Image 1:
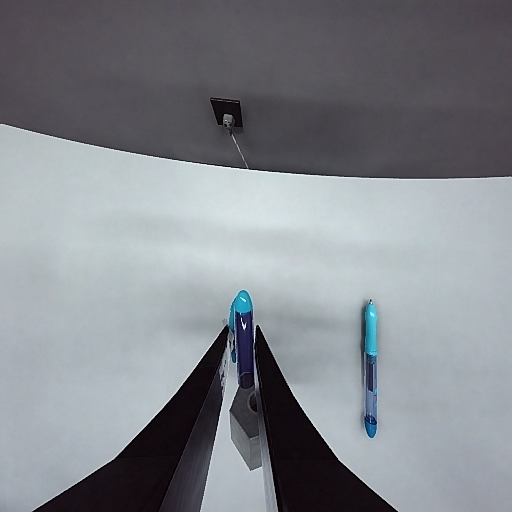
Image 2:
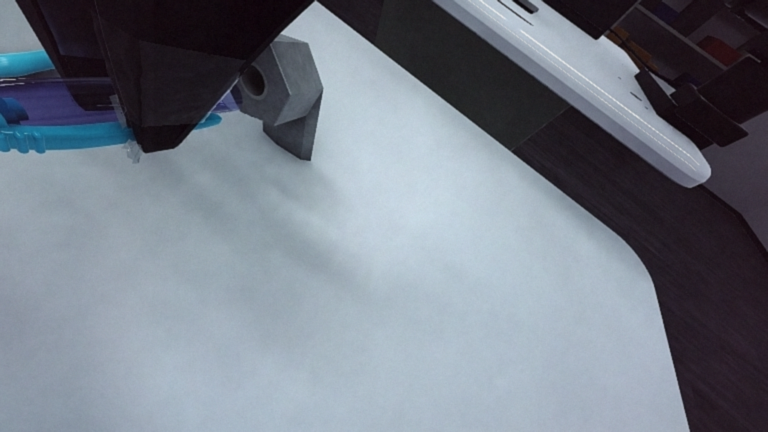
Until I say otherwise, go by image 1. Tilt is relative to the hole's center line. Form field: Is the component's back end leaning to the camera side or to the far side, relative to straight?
The back end leans 4° to the camera side.

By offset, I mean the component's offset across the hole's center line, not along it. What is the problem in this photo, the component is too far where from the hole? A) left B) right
A

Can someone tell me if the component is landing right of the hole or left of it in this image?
It's landing left of it.
